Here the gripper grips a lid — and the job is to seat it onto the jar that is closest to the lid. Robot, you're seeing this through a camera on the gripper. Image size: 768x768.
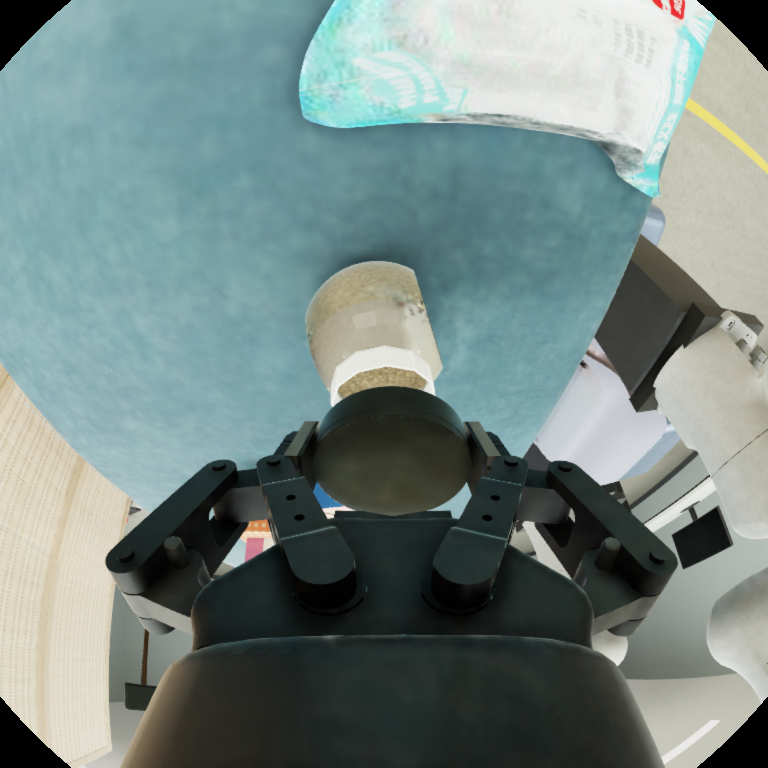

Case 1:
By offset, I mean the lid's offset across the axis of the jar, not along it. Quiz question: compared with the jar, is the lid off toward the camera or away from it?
Toward it

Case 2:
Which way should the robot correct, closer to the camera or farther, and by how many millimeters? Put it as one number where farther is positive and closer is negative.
+17.9 mm

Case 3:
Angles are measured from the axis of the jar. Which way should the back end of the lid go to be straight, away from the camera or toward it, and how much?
Away from the camera, 13.3 degrees.

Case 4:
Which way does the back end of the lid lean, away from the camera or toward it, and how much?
Toward the camera, 13.3 degrees.

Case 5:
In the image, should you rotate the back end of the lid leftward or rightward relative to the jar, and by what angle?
Rightward, 5.0°

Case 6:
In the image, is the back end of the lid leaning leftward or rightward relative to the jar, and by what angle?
Leftward, 5.0°

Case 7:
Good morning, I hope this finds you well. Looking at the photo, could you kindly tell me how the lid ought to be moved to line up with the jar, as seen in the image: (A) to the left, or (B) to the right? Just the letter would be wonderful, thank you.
A

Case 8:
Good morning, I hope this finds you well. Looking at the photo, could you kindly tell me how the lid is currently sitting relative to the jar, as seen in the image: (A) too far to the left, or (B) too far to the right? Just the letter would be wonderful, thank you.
B

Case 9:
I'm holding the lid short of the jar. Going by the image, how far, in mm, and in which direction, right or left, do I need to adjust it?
1.3 mm, left
